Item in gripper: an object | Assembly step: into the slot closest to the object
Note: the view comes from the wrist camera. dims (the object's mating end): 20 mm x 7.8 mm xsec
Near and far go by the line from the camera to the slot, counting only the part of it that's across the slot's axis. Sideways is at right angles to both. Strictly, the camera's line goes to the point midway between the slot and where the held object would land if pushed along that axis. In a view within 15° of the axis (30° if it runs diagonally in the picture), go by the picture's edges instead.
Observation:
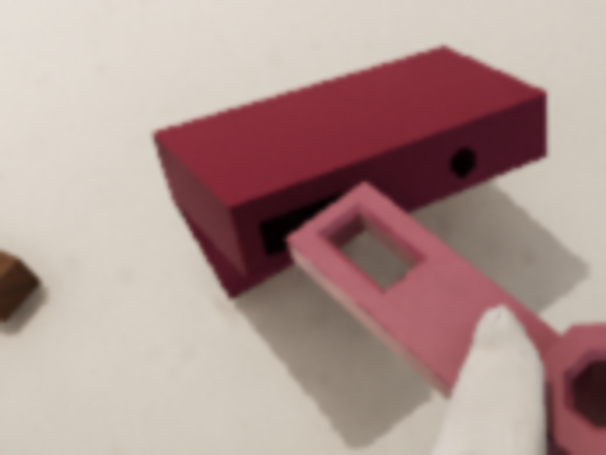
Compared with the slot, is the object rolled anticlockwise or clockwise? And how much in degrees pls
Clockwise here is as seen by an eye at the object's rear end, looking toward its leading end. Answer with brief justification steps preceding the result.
Across its leading end, its midline runs from (289, 250) to (368, 192)
Matched to the slot, that would run from (287, 242) to (369, 201)
So it's rolled about 14° anticlockwise
Final answer: 14° anticlockwise

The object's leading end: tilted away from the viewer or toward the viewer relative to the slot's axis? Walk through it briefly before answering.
If it were straight, the object would be seen about 38° from end-on
It's seen about 51° from end-on
Its rear end leans 51 - 38 = 13° away from the viewer, so its leading end points toward the viewer
Final answer: Toward

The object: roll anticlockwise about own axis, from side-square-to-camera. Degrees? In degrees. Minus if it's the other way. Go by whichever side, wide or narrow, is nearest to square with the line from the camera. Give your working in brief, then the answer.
Across its leading end, its midline runs from (289, 250) to (368, 192)
Square to the camera, that would run from (296, 259) to (363, 183)
So it's rolled about 19° clockwise
Final answer: -19

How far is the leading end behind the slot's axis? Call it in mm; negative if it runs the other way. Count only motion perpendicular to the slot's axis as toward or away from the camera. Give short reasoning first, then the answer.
Leading end at (330, 221), slot at (306, 223)
Gap along the axis ≈ 18.4 mm
Pushed straight in, it lands at (288, 187)
Its miss has a component of 37.7 px toward the viewer
Scale that way ≈ 3.85 px/mm
Offset = 37.7 / 3.85 = 9.8 mm
Final answer: -9.8

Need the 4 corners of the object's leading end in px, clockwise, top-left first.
(283, 238), (364, 179), (372, 205), (295, 262)

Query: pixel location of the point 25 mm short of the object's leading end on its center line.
(412, 290)

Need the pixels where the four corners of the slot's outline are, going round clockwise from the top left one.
(258, 223), (345, 190), (351, 223), (266, 257)

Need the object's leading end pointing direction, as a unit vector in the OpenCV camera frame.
[-0.71, -0.55, 0.45]

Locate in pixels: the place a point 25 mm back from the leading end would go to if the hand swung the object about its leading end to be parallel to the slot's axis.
(396, 276)
